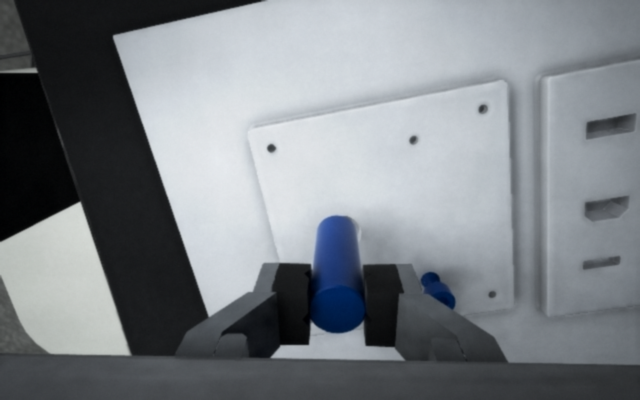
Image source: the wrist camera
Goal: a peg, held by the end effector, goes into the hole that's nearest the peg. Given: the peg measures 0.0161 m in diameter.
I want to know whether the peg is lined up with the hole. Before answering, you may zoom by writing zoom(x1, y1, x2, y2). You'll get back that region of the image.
zoom(250, 170, 450, 370)
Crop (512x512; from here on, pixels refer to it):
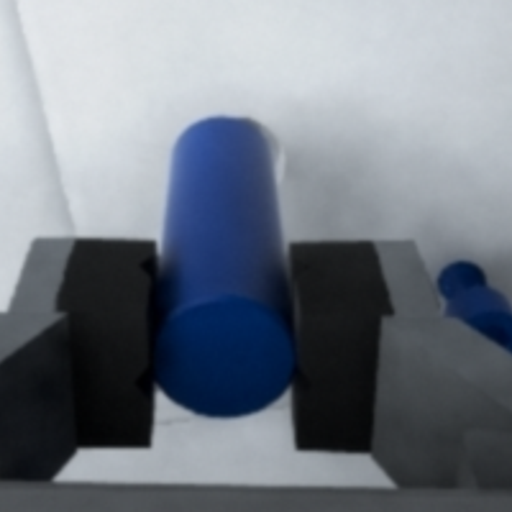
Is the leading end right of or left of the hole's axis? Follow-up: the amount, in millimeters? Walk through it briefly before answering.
Leading end at (221, 162), hole at (237, 161)
Gap along the axis ≈ 23.6 mm
Pushed straight in, it lands at (221, 108)
Its miss has a component of 14.0 px left
Scale that way ≈ 5.51 px/mm
Offset = 14.0 / 5.51 = 2.5 mm
=> Left, 2.5 mm
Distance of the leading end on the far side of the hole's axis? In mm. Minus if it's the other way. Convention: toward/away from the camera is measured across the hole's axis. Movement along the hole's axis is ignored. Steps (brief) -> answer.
Leading end at (221, 162), hole at (237, 161)
Gap along the axis ≈ 23.6 mm
Pushed straight in, it lands at (221, 108)
Its miss has a component of 53.9 px closer to the camera
Scale that way ≈ 5.09 px/mm
Offset = 53.9 / 5.09 = 10.6 mm
=> -10.6
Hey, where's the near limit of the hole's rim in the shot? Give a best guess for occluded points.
(235, 117)
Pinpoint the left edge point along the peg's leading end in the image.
(170, 164)
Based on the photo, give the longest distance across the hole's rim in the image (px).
94 px
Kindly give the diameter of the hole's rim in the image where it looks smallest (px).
85 px
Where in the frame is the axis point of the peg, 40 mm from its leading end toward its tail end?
(222, 312)
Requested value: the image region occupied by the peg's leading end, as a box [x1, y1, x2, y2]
[170, 114, 273, 208]
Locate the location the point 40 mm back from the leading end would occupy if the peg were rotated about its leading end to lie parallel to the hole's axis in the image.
(224, 304)
